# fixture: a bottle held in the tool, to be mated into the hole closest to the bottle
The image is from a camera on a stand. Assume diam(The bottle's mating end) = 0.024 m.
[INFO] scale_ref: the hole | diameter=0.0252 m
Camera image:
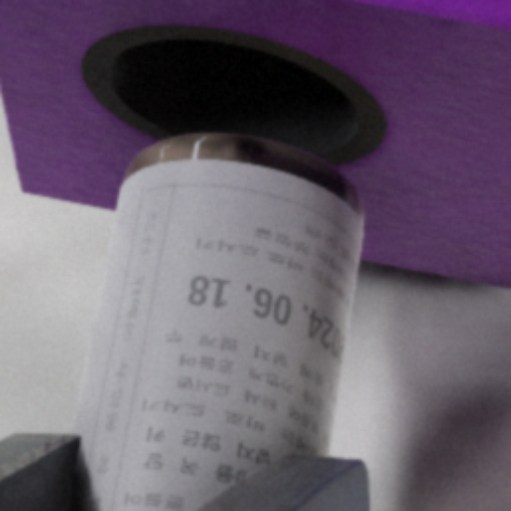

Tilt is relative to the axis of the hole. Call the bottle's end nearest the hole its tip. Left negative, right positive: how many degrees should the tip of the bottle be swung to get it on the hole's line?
3°
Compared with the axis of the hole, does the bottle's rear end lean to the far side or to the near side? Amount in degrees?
2 degrees to the near side
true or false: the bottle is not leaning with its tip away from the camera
false
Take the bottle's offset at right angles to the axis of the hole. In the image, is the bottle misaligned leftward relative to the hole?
No
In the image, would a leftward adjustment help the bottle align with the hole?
Yes
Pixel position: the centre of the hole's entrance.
(232, 100)
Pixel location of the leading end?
(246, 181)
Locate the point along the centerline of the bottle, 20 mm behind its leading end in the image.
(213, 370)
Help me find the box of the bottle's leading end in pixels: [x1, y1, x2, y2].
[129, 125, 366, 233]
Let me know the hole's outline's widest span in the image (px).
255
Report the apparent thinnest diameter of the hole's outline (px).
105
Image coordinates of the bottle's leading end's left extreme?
(129, 159)
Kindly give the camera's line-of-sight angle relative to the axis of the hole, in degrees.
66
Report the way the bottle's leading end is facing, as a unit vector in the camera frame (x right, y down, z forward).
[0.18, -0.89, 0.43]
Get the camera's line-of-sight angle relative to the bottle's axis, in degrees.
65
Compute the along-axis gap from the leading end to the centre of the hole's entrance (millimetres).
7.6
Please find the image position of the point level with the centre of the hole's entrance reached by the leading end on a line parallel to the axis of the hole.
(262, 112)
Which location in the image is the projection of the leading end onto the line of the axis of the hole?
(216, 169)
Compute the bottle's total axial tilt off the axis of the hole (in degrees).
4
